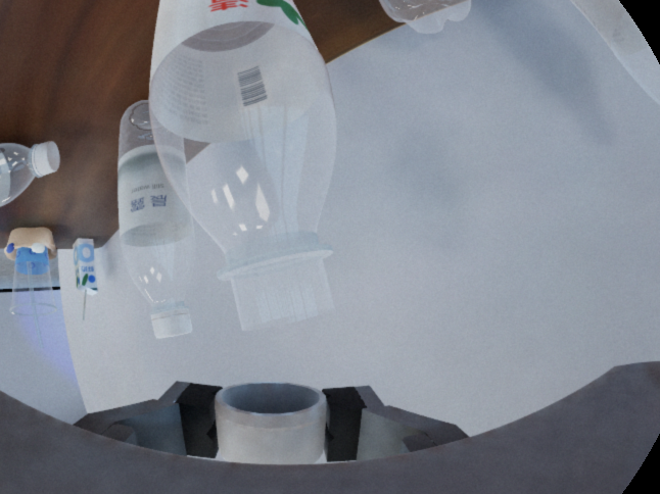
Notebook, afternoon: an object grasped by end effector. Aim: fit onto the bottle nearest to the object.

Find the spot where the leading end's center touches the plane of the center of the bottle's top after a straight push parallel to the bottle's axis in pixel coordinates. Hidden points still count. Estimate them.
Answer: (240, 276)

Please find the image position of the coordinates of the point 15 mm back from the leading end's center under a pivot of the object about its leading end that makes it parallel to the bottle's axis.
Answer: (283, 440)

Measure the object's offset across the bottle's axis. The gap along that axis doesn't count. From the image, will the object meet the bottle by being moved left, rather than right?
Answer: No

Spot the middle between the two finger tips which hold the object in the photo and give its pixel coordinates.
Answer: (272, 406)

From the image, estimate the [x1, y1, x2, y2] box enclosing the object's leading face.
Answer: [214, 381, 326, 416]

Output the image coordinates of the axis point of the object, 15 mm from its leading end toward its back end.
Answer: (271, 441)

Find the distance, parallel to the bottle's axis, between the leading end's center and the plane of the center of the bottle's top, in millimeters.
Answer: 34.8 mm

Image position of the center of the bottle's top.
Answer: (276, 268)

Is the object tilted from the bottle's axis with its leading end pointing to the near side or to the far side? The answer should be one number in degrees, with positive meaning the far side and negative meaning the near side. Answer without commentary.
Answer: 0

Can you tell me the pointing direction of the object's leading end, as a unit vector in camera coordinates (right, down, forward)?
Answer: [0.01, -0.98, 0.20]

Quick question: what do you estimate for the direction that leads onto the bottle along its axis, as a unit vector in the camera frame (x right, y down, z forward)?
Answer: [-0.24, -0.96, 0.16]

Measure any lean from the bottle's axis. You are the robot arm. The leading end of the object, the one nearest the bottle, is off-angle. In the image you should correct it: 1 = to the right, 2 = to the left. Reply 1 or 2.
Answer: 2

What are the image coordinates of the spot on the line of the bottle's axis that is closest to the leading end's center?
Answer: (305, 387)

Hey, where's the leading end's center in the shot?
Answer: (270, 395)
